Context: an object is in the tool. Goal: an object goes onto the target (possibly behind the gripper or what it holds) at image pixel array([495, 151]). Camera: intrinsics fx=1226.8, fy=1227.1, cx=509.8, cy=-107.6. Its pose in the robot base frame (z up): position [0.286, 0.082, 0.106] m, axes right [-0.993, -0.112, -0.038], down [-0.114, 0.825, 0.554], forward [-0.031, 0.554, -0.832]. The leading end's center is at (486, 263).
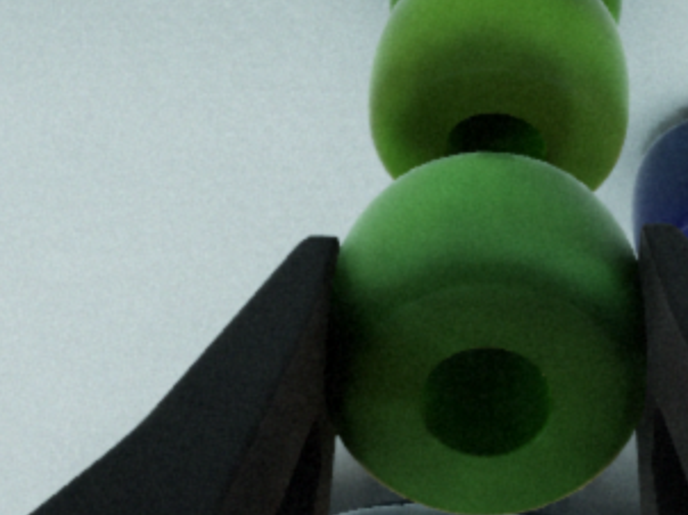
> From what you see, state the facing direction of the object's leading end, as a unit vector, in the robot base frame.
[0.02, 0.26, -0.96]
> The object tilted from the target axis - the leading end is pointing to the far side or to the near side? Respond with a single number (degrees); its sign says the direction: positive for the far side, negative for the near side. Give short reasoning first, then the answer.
If it were straight, the object would be seen about 51° from end-on
It's seen about 35° from end-on
Its rear end leans 51 - 35 = 16° to the near side, so its leading end points to the far side
=> 16
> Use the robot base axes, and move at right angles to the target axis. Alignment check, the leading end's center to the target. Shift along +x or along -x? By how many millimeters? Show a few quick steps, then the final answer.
Move right ≈ 0.2 mm, along [-1.00, -0.06, 0.00]
Move to the far side ≈ -0.2 mm, along [-0.06, 1.00, 0.00]
x: 0.2 × -1.0 + -0.2 × -0.06 = -0.2 mm
=> 0.2 mm -x
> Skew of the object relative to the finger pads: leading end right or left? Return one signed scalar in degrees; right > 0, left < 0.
-1
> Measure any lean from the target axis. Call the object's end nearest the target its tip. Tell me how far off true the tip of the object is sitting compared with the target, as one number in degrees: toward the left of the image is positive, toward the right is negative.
2°
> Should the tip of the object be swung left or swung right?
It should be swung right.
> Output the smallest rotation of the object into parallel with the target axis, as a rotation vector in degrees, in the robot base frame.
[-15, 1, 0]
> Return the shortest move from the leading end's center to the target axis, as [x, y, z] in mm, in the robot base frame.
[-0.2, -0.2, 0.0]
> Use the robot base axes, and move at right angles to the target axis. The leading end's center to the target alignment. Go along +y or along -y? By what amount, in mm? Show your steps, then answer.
Move right ≈ 0.2 mm, along [-1.00, -0.06, 0.00]
Move to the far side ≈ -0.2 mm, along [-0.06, 1.00, 0.00]
y: 0.2 × -0.06 + -0.2 × 1.0 = -0.2 mm
=> 0.2 mm -y
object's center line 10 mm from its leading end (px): (486, 333)
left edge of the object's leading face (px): (349, 258)
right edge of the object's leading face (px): (622, 269)
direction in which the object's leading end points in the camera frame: [-0.02, -0.32, 0.95]
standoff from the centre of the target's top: 14.4 mm
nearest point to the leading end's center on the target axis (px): (488, 262)
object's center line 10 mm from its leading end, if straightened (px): (480, 355)
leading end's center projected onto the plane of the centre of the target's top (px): (493, 152)
